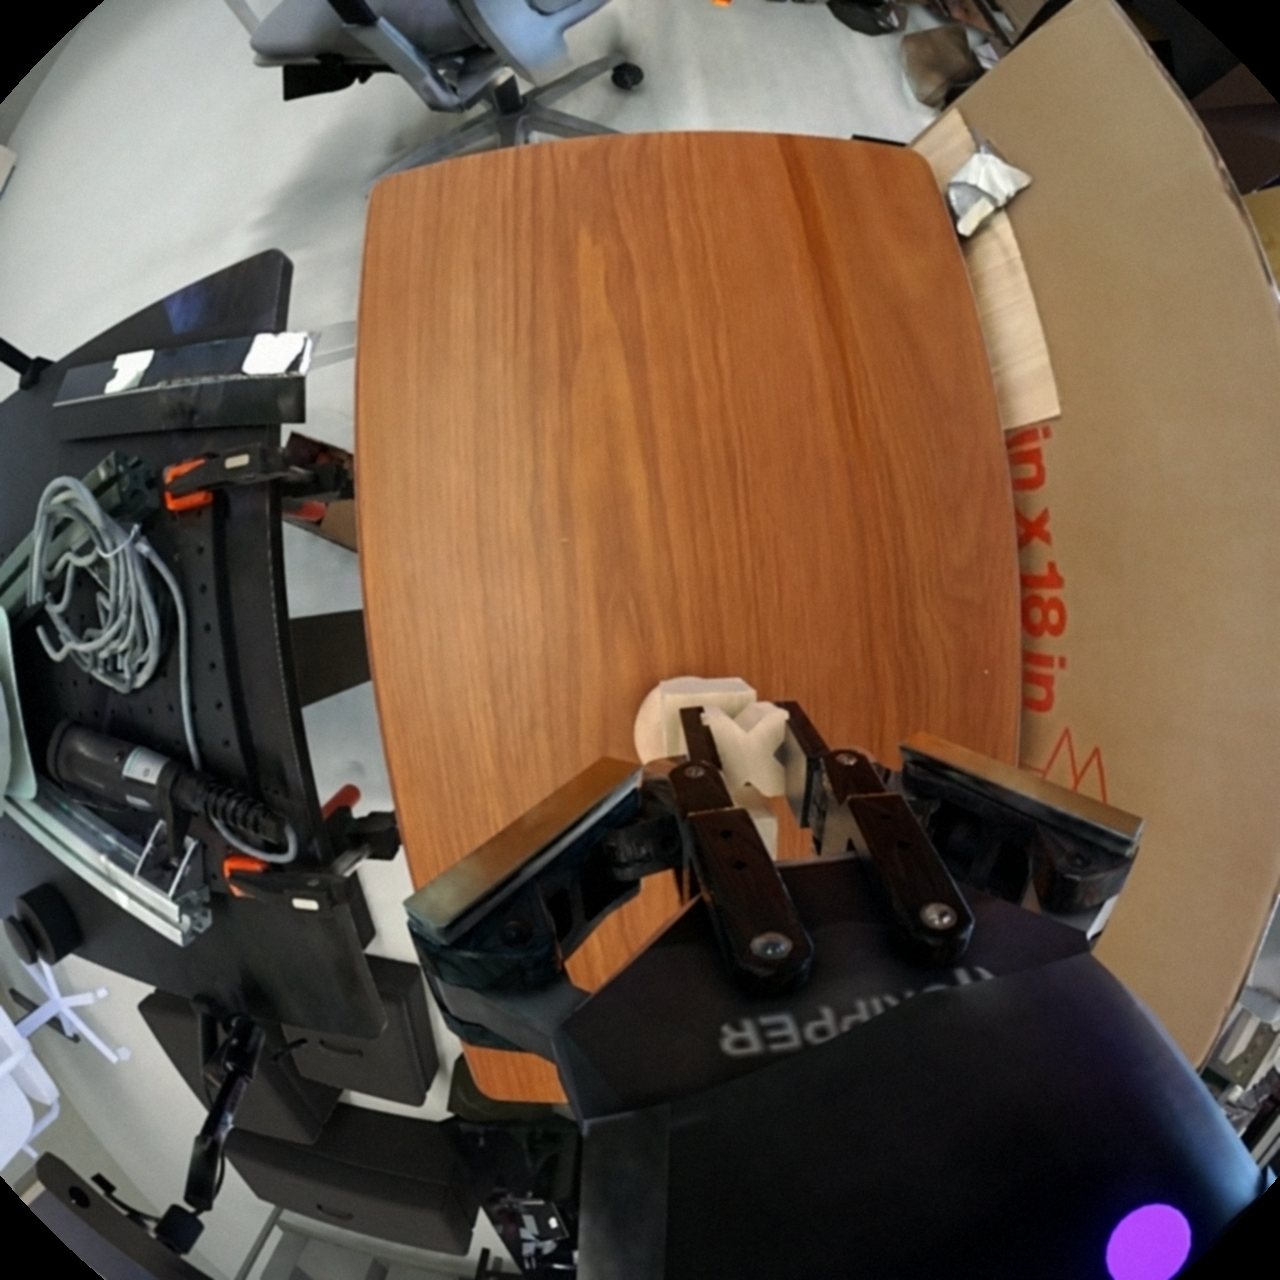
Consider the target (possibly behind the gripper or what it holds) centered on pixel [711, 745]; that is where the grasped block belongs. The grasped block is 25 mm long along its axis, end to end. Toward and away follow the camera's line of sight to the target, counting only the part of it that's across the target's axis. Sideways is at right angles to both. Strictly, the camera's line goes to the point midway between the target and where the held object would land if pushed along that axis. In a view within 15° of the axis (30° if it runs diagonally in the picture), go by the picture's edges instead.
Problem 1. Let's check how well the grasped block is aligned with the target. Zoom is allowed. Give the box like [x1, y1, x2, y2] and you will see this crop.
[590, 670, 810, 890]
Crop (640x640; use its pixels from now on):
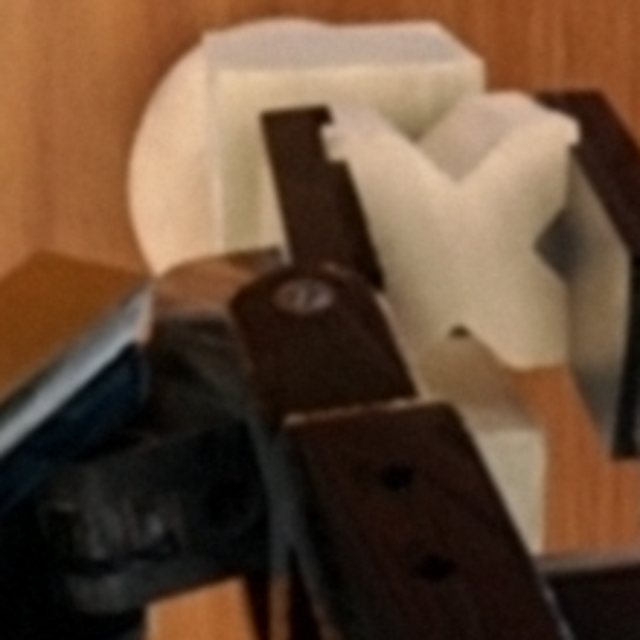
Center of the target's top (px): [354, 220]
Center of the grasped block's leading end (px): [415, 208]
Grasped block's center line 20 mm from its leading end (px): [449, 244]
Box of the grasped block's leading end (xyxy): [300, 91, 524, 322]
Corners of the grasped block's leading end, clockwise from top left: [300, 105], [520, 91], [524, 306], [308, 322]
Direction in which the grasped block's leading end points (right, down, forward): [-0.01, 0.00, 1.00]
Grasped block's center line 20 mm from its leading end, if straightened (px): [446, 262]
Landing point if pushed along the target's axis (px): [411, 202]
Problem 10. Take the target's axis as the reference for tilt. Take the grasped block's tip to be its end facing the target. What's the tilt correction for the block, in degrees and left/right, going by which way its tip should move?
2.9° right
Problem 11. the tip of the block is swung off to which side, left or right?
left
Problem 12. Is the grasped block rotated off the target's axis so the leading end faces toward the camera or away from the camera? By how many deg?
Away, 4.4°
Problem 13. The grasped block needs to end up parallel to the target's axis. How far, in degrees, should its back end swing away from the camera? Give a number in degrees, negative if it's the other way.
4.4
